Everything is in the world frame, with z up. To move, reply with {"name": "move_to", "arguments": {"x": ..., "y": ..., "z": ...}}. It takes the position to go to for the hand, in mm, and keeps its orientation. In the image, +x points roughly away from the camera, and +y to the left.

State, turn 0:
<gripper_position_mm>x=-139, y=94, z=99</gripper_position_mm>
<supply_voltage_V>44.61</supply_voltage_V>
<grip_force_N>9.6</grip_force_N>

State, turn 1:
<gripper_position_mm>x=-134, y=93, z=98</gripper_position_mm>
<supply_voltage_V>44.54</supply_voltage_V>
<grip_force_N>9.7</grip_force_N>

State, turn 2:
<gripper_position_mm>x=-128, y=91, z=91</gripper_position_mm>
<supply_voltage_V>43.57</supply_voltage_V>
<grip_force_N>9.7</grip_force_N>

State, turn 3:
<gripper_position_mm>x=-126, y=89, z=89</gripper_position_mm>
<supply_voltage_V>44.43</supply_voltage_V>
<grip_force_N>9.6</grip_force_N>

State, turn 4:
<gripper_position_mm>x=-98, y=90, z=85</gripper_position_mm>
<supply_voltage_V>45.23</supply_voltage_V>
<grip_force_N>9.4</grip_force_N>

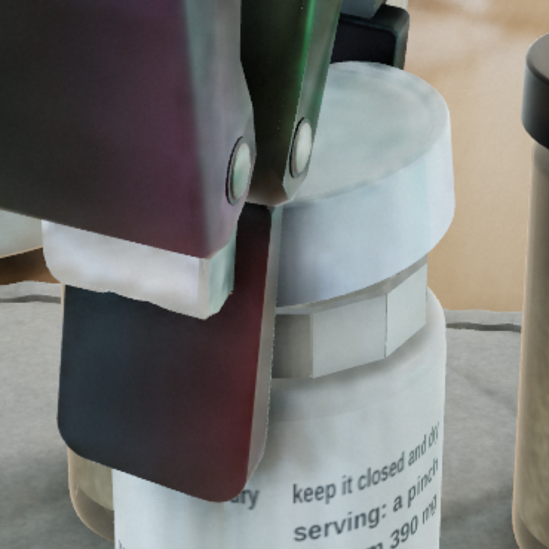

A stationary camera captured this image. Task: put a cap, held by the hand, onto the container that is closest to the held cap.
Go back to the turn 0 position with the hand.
{"name": "move_to", "arguments": {"x": -139, "y": 94, "z": 99}}
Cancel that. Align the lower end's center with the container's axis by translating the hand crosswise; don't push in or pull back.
{"name": "move_to", "arguments": {"x": -94, "y": 90, "z": 85}}
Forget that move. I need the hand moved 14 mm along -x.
{"name": "move_to", "arguments": {"x": -112, "y": 90, "z": 85}}
